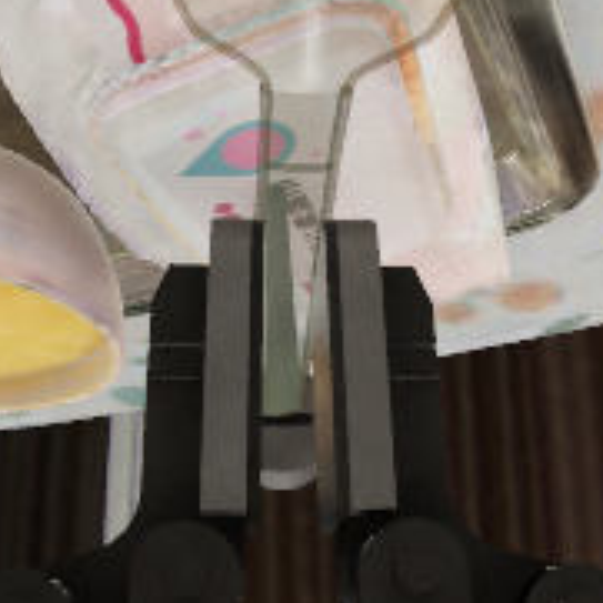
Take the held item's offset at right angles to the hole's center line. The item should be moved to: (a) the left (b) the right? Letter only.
b
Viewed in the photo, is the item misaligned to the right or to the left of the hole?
Left
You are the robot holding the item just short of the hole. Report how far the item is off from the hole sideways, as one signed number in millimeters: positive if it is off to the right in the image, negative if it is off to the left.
-2.1 mm
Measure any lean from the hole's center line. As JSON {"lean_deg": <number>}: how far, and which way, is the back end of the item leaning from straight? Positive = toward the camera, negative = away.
{"lean_deg": -6.7}
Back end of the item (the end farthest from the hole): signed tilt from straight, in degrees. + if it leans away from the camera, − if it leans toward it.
6.7°
